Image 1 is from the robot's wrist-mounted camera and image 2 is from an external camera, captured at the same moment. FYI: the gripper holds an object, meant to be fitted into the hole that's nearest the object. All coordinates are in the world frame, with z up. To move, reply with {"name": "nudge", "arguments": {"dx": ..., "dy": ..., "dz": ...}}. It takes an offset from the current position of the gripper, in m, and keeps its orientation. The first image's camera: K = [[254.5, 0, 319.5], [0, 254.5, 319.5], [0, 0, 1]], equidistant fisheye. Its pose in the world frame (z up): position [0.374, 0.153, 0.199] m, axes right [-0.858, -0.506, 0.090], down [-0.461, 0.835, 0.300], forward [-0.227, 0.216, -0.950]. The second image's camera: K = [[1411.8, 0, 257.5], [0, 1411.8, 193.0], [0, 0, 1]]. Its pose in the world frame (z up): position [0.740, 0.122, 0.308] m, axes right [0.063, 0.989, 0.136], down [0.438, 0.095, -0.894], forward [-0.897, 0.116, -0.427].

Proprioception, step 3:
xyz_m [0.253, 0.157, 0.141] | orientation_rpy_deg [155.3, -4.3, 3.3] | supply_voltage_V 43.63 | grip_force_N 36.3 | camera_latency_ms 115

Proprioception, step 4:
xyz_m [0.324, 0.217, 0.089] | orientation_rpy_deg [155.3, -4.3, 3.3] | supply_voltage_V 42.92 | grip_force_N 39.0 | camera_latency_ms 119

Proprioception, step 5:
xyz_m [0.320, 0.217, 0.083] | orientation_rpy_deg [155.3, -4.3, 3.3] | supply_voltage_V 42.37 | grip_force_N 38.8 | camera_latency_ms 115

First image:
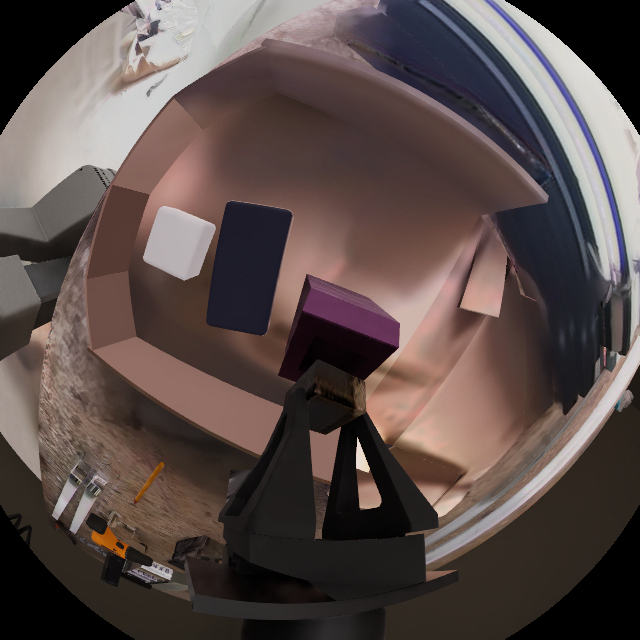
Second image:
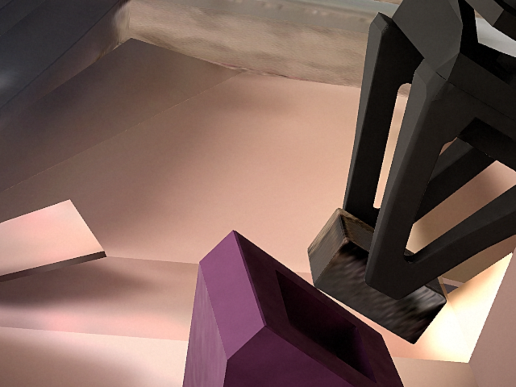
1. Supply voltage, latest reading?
42.37 V

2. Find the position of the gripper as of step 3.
[0.253, 0.157, 0.141]

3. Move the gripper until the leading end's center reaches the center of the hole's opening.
{"name": "nudge", "arguments": {"dx": -0.001, "dy": -0.009, "dz": -0.013}}
